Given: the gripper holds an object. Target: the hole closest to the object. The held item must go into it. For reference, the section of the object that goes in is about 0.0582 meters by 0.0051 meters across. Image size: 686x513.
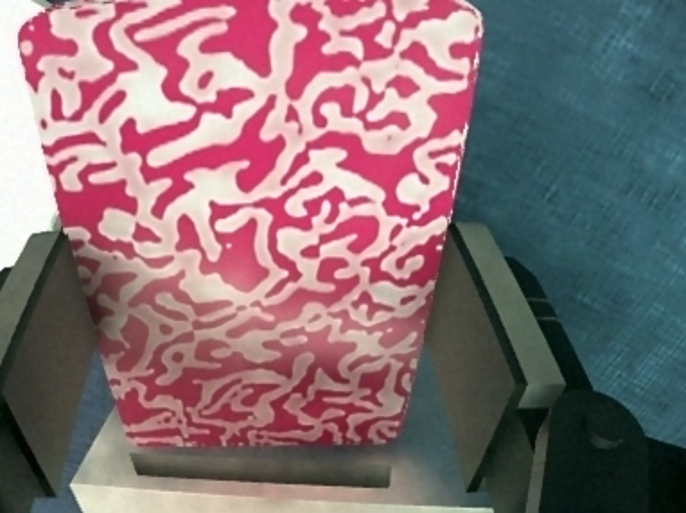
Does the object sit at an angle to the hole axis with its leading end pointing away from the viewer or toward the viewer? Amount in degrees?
away, 11°

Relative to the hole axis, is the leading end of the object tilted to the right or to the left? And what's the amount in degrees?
left, 5°

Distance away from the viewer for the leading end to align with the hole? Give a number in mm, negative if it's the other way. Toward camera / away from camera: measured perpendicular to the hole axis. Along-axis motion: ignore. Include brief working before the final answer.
Leading end at (263,439), hole at (249,470)
Gap along the axis ≈ 4.6 mm
Pushed straight in, it lands at (265,454)
Its miss has a component of 12.5 px away from the viewer
Scale that way ≈ 3.19 px/mm
Offset = 12.5 / 3.19 = 3.9 mm
Final answer: -3.9

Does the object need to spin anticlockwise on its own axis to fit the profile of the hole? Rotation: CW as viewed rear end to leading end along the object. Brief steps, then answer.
Across its leading end, its midline runs from (135,439) to (391,438)
Matched to the hole, that would run from (140,422) to (392,456)
So it's rolled about 10° anticlockwise
Final answer: no
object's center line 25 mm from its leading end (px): (260,354)
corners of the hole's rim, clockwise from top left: (128,452), (391,465), (390,489), (118,474)
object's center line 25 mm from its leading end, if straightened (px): (246,340)
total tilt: 12°
